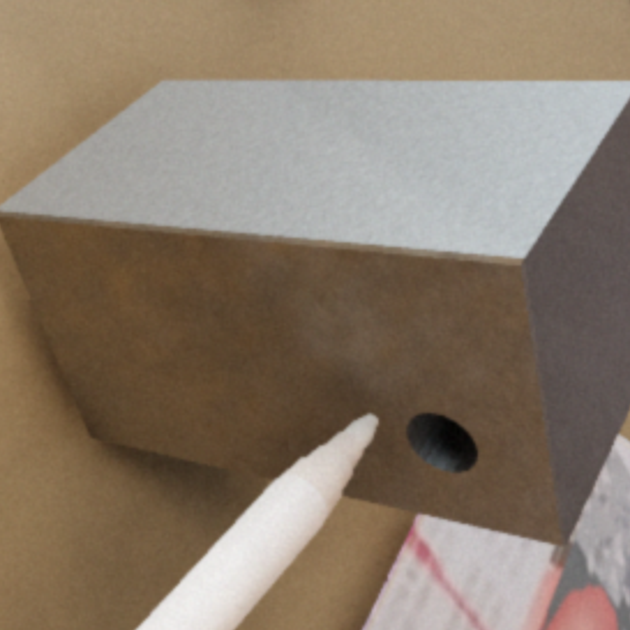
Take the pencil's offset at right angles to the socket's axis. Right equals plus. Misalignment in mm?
-9.2 mm
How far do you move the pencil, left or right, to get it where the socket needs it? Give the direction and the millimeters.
9.2 mm right
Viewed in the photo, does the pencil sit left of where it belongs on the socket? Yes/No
Yes
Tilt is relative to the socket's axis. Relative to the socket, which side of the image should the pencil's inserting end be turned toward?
Left
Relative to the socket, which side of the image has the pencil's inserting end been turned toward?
Right
